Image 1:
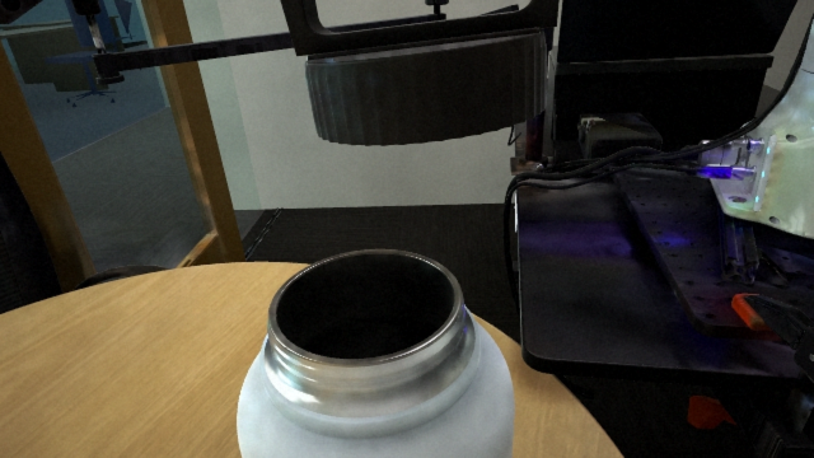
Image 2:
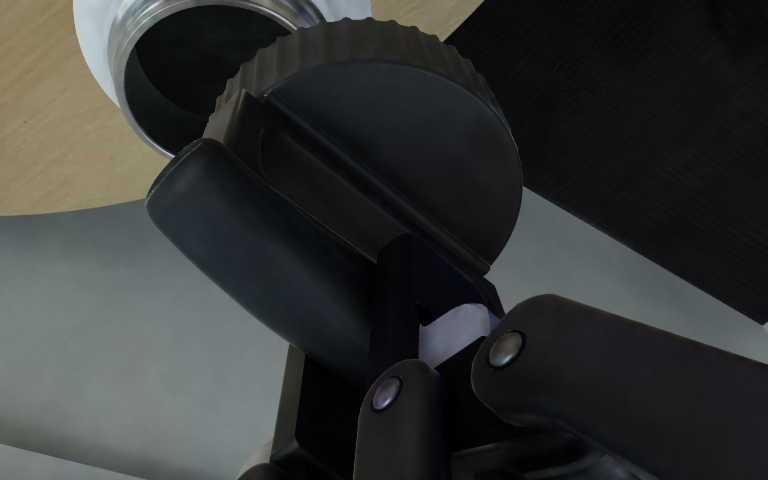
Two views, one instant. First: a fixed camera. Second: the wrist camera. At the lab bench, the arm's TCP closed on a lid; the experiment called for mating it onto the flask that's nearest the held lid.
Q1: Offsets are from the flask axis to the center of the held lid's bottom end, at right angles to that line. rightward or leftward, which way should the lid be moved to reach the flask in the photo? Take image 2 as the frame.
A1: leftward
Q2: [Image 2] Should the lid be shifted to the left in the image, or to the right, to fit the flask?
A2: It should be shifted to the left.
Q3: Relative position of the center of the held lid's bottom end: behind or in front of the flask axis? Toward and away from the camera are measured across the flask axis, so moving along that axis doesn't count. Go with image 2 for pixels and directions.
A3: in front
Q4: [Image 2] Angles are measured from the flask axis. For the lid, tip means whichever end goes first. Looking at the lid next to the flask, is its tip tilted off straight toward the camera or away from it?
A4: Its tip is tilted off away from the camera.
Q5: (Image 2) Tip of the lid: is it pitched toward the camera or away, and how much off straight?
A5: Away, 5.5°
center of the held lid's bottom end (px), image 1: (429, 116)
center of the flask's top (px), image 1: (366, 296)
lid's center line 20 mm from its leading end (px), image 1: (421, 47)
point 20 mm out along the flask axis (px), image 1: (359, 237)
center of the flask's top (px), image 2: (224, 94)
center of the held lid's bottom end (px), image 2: (356, 158)
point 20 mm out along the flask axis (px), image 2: (222, 137)
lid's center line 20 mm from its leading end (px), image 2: (363, 208)
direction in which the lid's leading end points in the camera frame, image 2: [-0.10, -0.61, 0.78]
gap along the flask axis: 46.0 mm
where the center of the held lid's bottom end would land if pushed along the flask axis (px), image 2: (341, 55)
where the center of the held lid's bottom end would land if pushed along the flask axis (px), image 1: (434, 248)
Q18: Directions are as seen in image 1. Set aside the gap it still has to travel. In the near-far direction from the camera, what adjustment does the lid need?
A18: Move it nearer the camera.
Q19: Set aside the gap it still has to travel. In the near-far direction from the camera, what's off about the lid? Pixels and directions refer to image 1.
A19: It's too far from the camera.
